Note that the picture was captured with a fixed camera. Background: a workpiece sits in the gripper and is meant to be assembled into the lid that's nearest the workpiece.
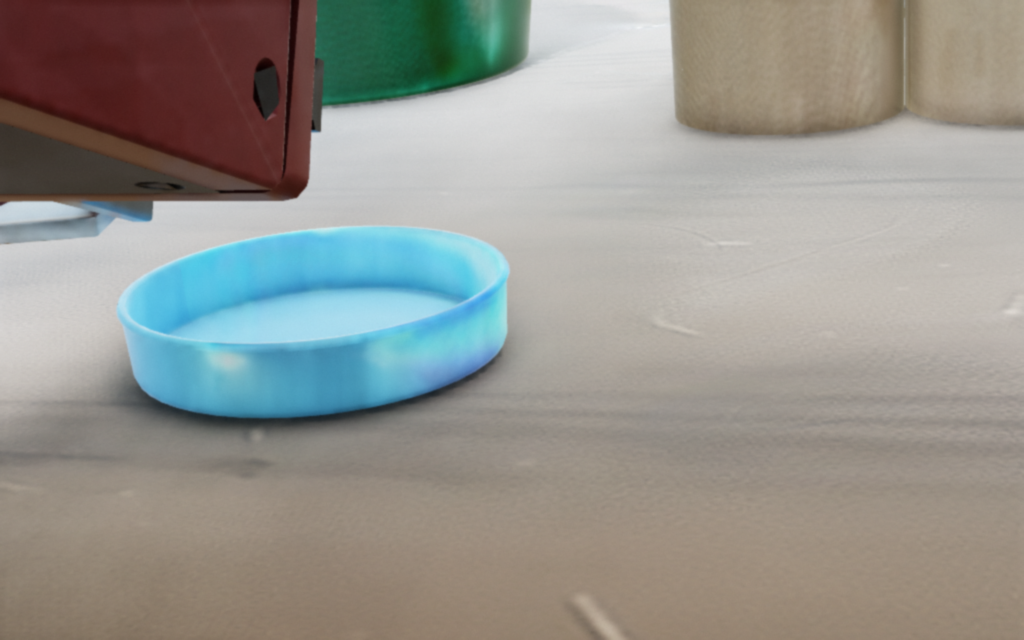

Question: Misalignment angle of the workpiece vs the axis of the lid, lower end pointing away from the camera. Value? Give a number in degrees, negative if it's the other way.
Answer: 0
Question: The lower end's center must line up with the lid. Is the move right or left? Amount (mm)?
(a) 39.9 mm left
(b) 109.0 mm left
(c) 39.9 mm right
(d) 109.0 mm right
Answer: c
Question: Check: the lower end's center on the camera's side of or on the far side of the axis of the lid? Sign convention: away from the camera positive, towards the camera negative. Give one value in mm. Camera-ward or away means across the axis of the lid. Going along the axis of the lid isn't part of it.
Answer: -16.2
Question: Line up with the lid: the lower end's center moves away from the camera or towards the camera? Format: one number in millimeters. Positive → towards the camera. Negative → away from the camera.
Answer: -16.2
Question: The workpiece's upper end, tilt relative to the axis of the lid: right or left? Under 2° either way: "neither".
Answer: neither
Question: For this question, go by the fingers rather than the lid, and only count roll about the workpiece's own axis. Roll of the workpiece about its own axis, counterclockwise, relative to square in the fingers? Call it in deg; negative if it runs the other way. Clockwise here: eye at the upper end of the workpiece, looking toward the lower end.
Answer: 14
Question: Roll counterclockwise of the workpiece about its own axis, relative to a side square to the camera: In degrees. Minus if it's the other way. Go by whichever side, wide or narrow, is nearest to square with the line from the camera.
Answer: -19
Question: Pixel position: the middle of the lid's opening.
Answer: (314, 278)
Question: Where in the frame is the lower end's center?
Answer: (55, 223)
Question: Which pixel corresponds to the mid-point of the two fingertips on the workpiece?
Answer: (64, 142)
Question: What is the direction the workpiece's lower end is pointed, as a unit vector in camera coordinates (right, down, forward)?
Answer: [0.08, 0.95, 0.31]
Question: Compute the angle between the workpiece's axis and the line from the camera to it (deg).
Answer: 77°
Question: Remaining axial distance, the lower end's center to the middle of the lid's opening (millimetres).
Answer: 19.4 mm
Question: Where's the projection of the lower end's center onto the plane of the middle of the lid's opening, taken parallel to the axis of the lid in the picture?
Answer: (76, 340)
